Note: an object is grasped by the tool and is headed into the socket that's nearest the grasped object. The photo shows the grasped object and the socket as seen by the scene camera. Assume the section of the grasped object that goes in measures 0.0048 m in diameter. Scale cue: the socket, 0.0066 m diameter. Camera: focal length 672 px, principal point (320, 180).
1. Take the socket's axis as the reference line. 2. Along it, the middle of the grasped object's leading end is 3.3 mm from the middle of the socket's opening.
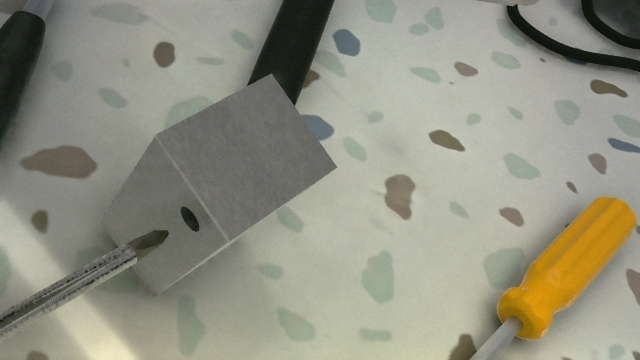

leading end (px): (167, 232)
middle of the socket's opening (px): (189, 219)
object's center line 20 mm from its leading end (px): (92, 274)
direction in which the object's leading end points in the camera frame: [0.62, -0.39, 0.68]
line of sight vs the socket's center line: 67°
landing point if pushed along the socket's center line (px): (179, 225)
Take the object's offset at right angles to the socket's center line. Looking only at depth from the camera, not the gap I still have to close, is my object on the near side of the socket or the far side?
It's on the far side.
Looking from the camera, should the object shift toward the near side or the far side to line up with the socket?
Near side
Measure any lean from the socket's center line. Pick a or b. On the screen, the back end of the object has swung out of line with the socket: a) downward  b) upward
b
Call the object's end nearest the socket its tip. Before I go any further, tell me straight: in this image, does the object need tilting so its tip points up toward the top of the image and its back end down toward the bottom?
Yes
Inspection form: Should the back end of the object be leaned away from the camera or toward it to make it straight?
The back end should be leaned 9° away from the camera.
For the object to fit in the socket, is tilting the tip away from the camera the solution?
No
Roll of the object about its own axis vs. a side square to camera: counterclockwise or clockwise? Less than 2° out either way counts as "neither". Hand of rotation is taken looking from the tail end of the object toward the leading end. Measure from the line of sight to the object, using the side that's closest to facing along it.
counterclockwise
